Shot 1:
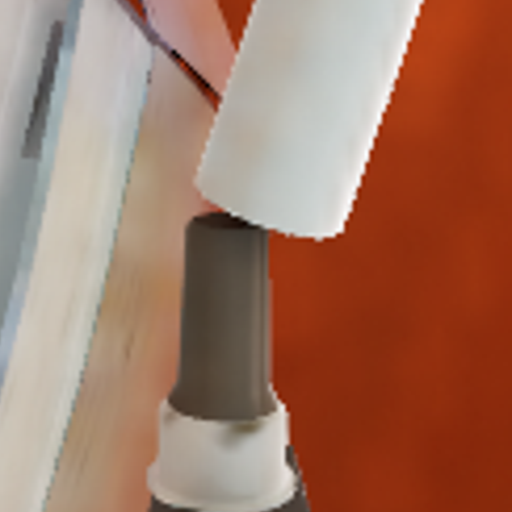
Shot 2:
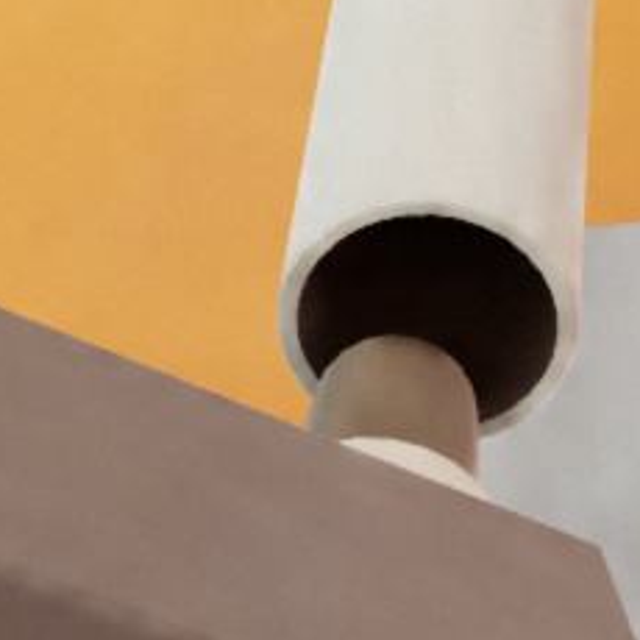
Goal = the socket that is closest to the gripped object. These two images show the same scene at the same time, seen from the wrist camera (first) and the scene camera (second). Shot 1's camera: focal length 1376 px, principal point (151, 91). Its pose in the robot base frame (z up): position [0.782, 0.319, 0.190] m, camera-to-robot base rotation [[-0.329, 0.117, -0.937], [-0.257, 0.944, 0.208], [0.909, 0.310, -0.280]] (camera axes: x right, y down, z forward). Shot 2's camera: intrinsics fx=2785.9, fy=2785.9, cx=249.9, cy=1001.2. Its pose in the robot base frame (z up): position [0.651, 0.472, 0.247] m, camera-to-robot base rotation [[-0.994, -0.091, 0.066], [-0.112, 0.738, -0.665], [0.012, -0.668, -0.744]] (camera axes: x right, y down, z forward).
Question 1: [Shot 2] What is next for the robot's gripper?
Swing the gripped object's tail end 16° to the far side, pivoting on its leading end. Shift the gripped object 3 mm to the near side. Then guide it straight in.
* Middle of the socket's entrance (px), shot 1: (267, 205)
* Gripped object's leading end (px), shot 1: (227, 220)
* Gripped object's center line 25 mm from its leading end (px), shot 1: (221, 461)
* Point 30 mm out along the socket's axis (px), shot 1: (179, 471)
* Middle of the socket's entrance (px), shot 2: (426, 329)
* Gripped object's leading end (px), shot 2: (394, 410)
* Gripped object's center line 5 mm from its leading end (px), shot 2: (389, 448)
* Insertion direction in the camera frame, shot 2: [0.11, -0.76, 0.64]
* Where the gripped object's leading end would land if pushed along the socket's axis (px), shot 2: (398, 378)
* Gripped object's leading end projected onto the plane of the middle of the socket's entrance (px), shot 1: (235, 196)
